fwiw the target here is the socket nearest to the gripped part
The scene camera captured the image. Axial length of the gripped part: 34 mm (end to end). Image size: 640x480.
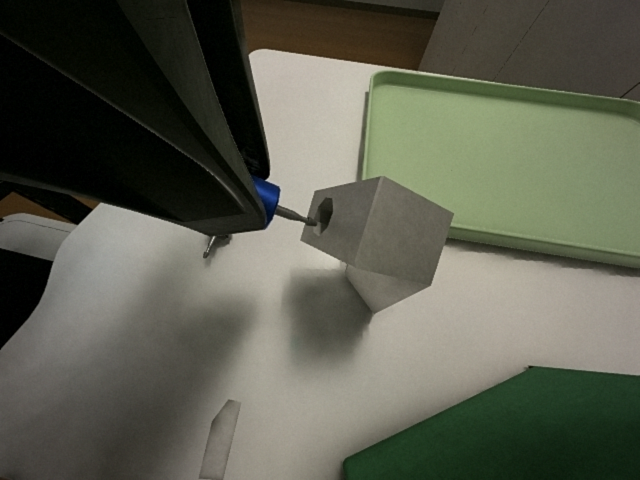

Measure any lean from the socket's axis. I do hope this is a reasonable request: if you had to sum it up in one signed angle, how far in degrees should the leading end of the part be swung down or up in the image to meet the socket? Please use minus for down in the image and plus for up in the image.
+2.0°
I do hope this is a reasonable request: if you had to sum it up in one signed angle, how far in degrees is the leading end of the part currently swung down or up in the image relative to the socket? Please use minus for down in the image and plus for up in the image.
-2.0°
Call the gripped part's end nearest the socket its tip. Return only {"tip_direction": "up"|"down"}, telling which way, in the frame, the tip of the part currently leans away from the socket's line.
{"tip_direction": "down"}
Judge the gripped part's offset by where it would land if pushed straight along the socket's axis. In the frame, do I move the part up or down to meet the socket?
up
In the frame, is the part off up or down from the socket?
down
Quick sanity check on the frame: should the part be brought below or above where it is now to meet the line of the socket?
Above
